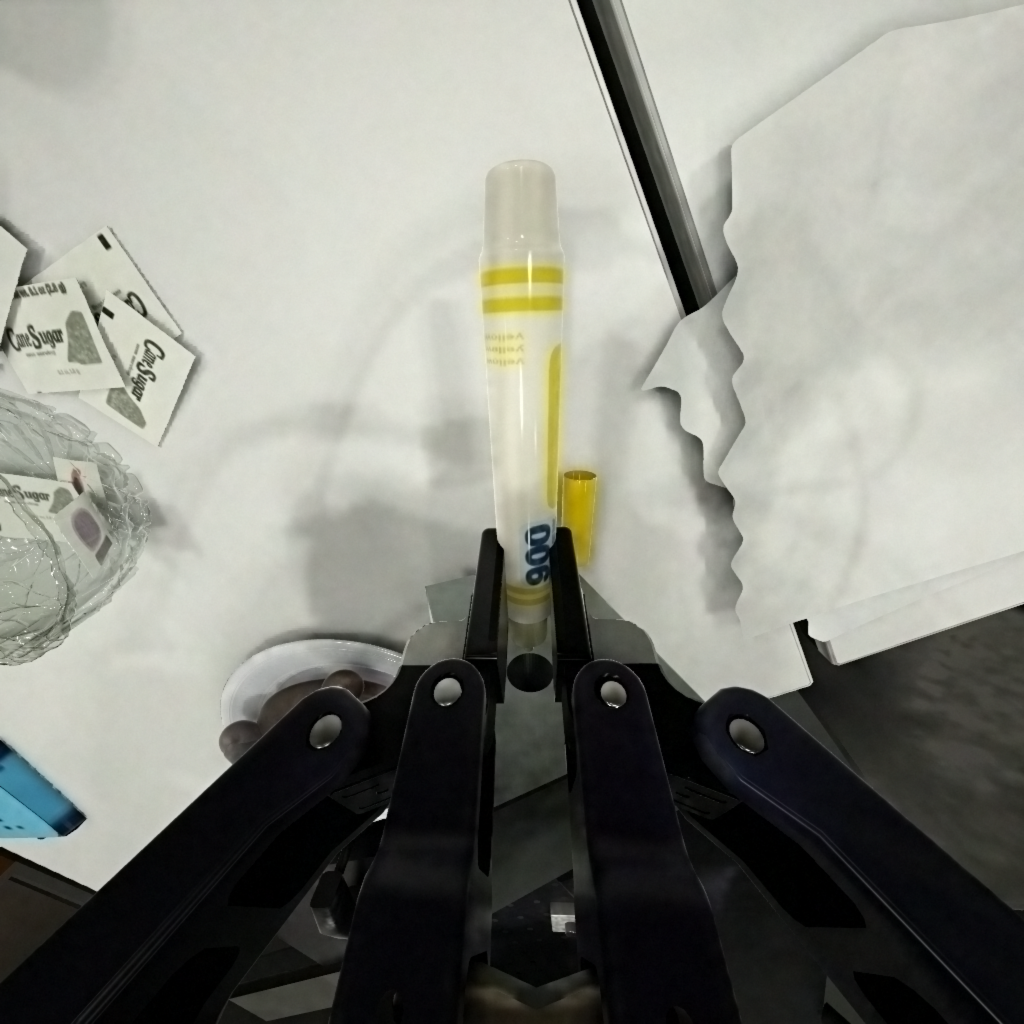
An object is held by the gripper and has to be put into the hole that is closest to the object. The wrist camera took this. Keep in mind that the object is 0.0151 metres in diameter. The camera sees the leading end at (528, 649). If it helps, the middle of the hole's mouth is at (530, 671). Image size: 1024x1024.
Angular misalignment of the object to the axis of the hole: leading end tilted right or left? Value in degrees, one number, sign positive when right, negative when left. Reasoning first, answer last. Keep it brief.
Leading end at (528, 649)
50 mm back along its center line: (525, 511)
If it were straight, that would be at (525, 504)
The difference has a component of 0.5 px right
At about 3.97 px/mm, that's 0.5 / 3.97 = 0.1 mm
Its back end leans asin(0.1 / 50) = 0° that way
Answer: 0

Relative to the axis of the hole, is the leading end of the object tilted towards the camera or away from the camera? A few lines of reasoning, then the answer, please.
Leading end at (528, 649)
50 mm back along its center line: (525, 511)
If it were straight, that would be at (525, 504)
The difference has a component of 6.4 px towards the camera
At about 1.57 px/mm, that's 6.4 / 1.57 = 4.1 mm
Its back end leans asin(4.1 / 50) = 5° that way, so its leading end points away from the camera
Answer: Away

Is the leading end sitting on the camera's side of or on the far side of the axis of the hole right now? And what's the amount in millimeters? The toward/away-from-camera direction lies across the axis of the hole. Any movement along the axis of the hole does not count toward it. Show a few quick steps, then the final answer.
Leading end at (528, 649), hole at (530, 671)
Gap along the axis ≈ 12.1 mm
Pushed straight in, it lands at (529, 677)
Its miss has a component of 5.6 px towards the camera
Scale that way ≈ 2.52 px/mm
Offset = 5.6 / 2.52 = 2.2 mm
Answer: Camera's side, 2.2 mm
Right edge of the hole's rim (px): (553, 671)
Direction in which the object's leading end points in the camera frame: [0.04, 0.88, 0.48]
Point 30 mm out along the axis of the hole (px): (528, 599)
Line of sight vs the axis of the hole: 41 deg
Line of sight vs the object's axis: 39 deg
